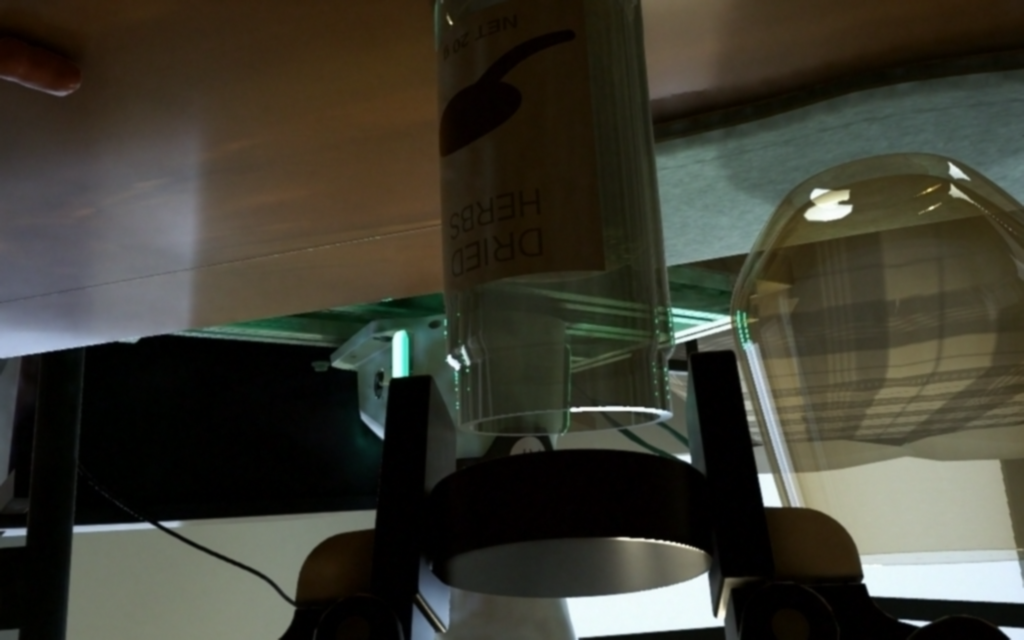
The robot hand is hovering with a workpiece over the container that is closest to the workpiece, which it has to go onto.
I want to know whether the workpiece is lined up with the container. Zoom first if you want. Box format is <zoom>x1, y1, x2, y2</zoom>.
<zoom>390, 140, 890, 640</zoom>
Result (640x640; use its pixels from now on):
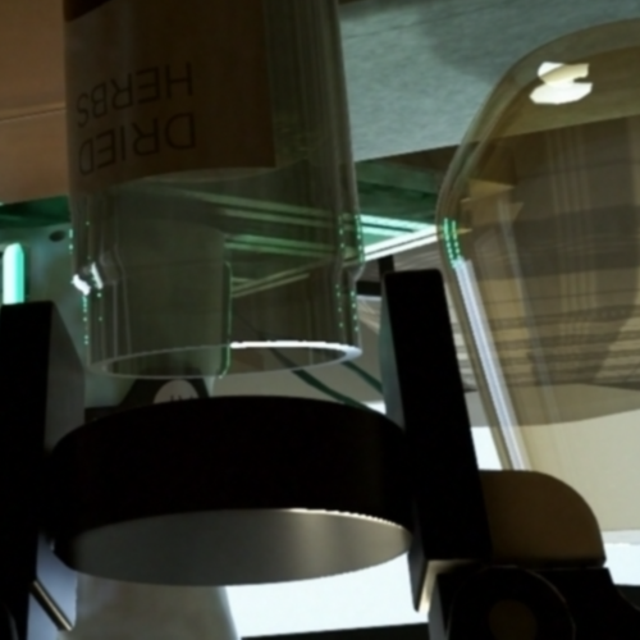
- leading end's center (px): (228, 454)
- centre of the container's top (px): (223, 362)
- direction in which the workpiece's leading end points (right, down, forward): [-0.02, -0.88, 0.48]
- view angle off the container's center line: 83°
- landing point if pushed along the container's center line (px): (221, 349)
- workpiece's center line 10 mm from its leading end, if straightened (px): (234, 537)

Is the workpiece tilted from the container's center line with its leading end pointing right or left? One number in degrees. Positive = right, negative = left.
1

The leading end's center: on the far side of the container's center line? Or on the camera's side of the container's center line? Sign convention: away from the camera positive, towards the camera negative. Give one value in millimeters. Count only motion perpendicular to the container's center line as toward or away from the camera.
-14.1

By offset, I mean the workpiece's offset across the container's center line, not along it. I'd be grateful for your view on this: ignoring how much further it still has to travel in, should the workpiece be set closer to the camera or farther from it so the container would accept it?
farther

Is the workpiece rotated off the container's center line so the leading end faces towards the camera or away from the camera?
away

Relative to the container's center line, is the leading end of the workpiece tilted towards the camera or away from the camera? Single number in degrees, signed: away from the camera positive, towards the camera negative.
15
